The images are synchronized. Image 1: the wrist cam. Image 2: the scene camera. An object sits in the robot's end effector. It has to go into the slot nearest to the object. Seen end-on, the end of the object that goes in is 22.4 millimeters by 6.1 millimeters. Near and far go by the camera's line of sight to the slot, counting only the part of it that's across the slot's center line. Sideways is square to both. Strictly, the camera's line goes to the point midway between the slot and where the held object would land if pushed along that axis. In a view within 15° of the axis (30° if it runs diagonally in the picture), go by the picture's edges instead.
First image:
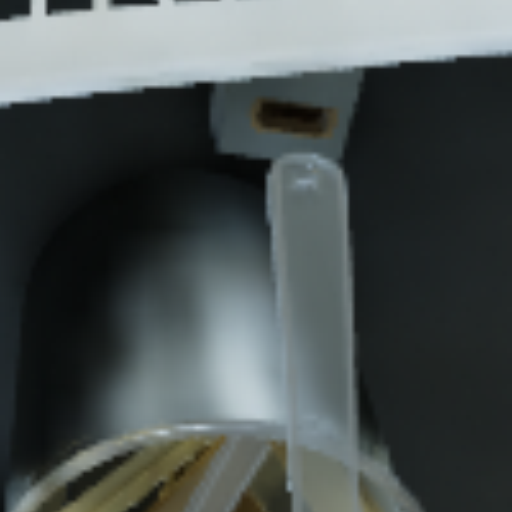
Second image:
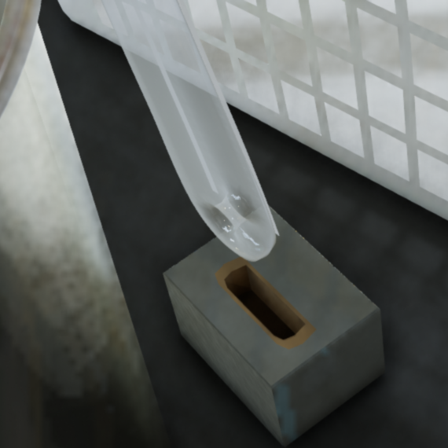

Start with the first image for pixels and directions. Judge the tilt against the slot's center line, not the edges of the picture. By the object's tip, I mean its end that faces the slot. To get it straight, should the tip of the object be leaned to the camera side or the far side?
Lean it 2° to the far side.

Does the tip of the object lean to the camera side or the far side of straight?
It leans to the camera side, by 2°.

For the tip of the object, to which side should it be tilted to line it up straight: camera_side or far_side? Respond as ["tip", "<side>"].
["tip", "far_side"]

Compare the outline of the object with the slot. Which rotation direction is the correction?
Clockwise

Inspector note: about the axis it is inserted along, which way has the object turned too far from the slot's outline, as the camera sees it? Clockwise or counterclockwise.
counterclockwise

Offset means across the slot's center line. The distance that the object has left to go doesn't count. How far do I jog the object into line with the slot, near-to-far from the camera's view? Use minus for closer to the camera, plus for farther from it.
-1.8 mm

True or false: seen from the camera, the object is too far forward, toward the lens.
False

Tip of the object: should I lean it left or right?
Left.

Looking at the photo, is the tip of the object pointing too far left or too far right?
It's pointing too far right.

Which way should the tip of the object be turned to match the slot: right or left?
Left
